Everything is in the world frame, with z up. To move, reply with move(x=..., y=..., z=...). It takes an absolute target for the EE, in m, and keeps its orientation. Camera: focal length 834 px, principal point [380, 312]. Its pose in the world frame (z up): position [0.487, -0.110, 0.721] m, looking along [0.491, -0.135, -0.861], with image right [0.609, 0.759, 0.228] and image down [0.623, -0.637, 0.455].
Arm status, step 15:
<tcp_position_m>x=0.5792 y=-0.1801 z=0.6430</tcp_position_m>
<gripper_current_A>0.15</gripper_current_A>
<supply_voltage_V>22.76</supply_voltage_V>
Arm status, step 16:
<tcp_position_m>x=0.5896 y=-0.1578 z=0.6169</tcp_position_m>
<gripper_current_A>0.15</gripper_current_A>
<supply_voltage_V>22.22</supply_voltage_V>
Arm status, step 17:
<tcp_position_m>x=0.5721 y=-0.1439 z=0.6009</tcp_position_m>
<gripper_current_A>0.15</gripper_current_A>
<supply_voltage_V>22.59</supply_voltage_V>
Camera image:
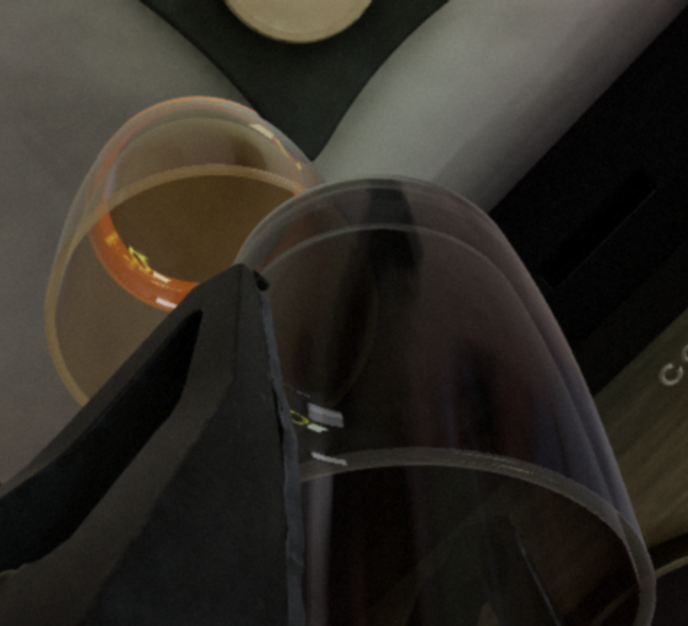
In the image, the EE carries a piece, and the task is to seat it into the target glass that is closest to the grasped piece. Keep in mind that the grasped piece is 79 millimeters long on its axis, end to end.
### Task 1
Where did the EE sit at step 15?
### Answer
x=0.5792 y=-0.1801 z=0.6430
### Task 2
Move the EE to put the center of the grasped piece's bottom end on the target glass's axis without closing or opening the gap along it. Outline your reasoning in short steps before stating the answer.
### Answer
Now at x=0.5721 y=-0.1439 z=0.6009
Move by x=-0.0158 y=-0.0296 z=0.0000
x: 0.5721 - 0.0158 = 0.5563
y: -0.1439 - 0.0296 = -0.1735
z: 0.6009 + 0.0000 = 0.6009
Answer: move(x=0.5563, y=-0.1735, z=0.6009)
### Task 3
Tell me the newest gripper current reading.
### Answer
0.15 A
